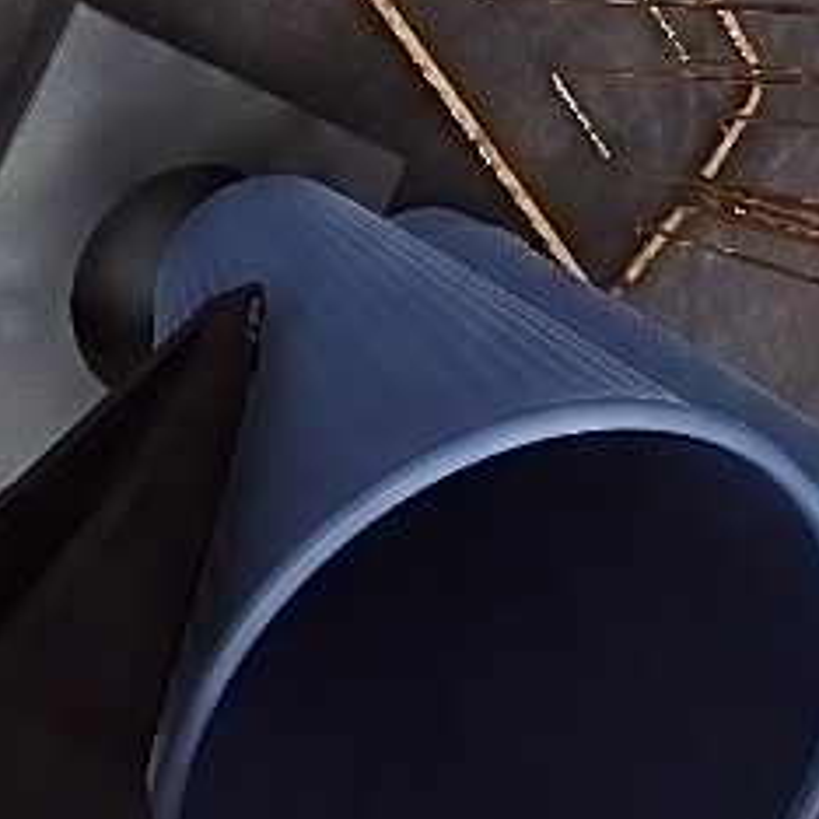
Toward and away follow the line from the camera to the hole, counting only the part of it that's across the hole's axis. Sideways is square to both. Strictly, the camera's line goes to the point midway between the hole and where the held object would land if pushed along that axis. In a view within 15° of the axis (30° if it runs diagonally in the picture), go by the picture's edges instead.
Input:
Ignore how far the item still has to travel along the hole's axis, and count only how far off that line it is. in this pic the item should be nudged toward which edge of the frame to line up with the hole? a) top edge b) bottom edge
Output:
b
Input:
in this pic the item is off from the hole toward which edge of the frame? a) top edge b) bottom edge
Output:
a
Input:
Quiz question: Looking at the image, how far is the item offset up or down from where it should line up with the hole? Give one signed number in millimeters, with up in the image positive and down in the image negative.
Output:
+13.1 mm
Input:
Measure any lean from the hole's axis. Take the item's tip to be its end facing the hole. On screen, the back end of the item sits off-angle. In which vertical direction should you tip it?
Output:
Up
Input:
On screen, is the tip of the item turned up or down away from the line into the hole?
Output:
up
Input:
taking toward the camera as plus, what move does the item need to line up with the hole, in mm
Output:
+9.7 mm
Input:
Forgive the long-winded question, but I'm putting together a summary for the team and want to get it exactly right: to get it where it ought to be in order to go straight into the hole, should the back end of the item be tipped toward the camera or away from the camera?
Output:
Away
